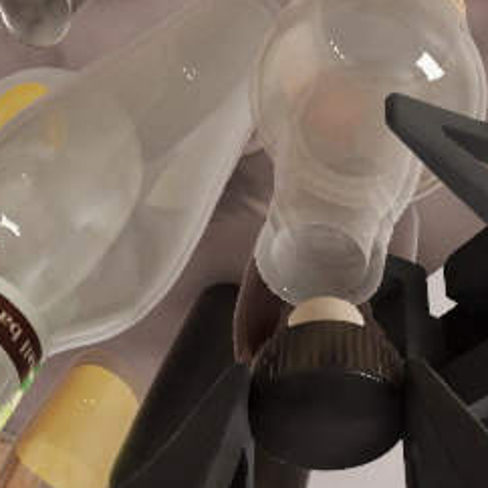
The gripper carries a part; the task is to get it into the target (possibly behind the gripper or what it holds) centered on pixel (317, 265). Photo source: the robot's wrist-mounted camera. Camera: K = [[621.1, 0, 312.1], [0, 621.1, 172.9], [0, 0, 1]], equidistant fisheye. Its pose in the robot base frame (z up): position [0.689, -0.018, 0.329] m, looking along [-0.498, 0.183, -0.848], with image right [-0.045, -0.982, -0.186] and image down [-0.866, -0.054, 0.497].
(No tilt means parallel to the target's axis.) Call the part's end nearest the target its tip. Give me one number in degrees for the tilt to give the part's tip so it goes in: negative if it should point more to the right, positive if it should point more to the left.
-10°
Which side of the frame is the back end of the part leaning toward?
Right
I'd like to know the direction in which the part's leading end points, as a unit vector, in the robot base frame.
[-0.06, 0.19, -0.98]
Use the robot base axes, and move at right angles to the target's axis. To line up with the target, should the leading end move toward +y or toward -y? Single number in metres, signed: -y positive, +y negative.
-0.0052
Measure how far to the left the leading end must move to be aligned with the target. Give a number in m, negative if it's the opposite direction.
0.0050
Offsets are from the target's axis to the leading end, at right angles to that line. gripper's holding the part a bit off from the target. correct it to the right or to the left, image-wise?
to the left
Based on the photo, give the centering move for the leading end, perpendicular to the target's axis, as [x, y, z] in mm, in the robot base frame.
[-0.5, 5.2, 0.0]
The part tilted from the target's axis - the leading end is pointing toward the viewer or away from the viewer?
away
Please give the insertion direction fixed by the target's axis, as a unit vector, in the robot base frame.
[0.00, 0.00, -1.00]
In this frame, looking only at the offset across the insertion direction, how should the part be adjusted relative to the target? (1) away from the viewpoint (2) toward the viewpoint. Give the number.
1
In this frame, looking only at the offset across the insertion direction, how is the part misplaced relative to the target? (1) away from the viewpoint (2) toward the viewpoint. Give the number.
2
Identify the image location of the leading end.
(325, 323)
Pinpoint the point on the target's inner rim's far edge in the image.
(308, 301)
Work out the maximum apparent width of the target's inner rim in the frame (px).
100 px
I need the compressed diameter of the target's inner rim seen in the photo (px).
76 px
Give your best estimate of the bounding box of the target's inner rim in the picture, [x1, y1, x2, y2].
[268, 224, 367, 303]
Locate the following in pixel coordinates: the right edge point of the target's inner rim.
(366, 278)
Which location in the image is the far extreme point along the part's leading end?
(318, 350)
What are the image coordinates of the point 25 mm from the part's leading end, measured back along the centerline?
(327, 415)
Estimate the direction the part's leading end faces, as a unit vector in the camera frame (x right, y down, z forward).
[0.00, -0.44, 0.90]
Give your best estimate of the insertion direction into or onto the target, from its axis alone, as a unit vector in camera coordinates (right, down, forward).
[0.19, -0.50, 0.85]
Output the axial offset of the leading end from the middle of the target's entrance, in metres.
0.0192 m
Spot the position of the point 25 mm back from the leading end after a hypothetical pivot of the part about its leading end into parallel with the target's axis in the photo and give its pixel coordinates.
(300, 420)
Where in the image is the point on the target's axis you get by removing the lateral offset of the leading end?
(300, 323)
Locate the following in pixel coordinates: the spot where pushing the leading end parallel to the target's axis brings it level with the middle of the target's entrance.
(339, 265)
